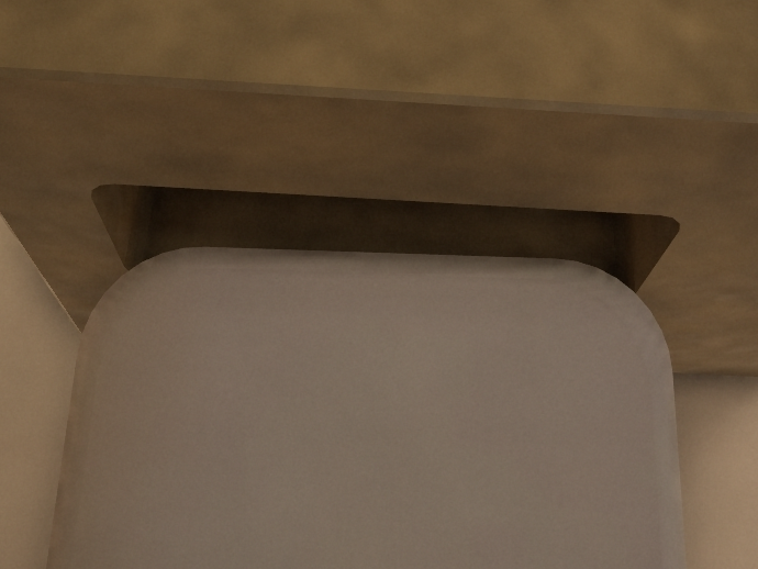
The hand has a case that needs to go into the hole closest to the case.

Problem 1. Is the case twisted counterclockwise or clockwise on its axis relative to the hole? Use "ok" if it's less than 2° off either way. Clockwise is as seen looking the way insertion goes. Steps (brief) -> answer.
Across its leading end, its midline runs from (165, 266) to (595, 280)
Matched to the hole, that would run from (164, 264) to (593, 282)
So it's rolled about 1° counterclockwise
Final answer: ok
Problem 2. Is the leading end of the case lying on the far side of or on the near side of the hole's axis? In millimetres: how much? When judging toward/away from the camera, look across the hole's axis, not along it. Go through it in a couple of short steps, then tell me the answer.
Leading end at (381, 273), hole at (385, 249)
Gap along the axis ≈ 3.1 mm
Pushed straight in, it lands at (382, 246)
Its miss has a component of 2.4 px to the near side
Scale that way ≈ 3.98 px/mm
Offset = 2.4 / 3.98 = 0.6 mm
Final answer: 0.6 mm to the near side
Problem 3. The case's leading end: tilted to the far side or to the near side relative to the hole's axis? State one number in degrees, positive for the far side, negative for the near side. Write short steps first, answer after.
Leading end at (381, 273)
20 mm back along its center line: (373, 471)
If it were straight, that would be at (371, 467)
The difference has a component of 6.2 px to the far side
At about 2.34 px/mm, that's 6.2 / 2.34 = 2.6 mm
Its back end leans asin(2.6 / 20) = 7° that way, so its leading end points to the near side
Final answer: -7
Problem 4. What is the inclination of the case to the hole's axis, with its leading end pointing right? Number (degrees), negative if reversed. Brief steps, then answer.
Leading end at (381, 273)
20 mm back along its center line: (373, 471)
If it were straight, that would be at (371, 467)
The difference has a component of 2.4 px right
At about 10.4 px/mm, that's 2.4 / 10.4 = 0.2 mm
Its back end leans asin(0.2 / 20) = 1° that way, so its leading end points left
Final answer: -1
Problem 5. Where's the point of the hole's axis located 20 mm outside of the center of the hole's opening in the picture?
(376, 436)
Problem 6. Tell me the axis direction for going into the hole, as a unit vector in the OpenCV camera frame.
[0.03, -0.88, 0.48]
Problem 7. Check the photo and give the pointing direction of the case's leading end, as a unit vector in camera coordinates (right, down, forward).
[0.03, -0.93, 0.36]
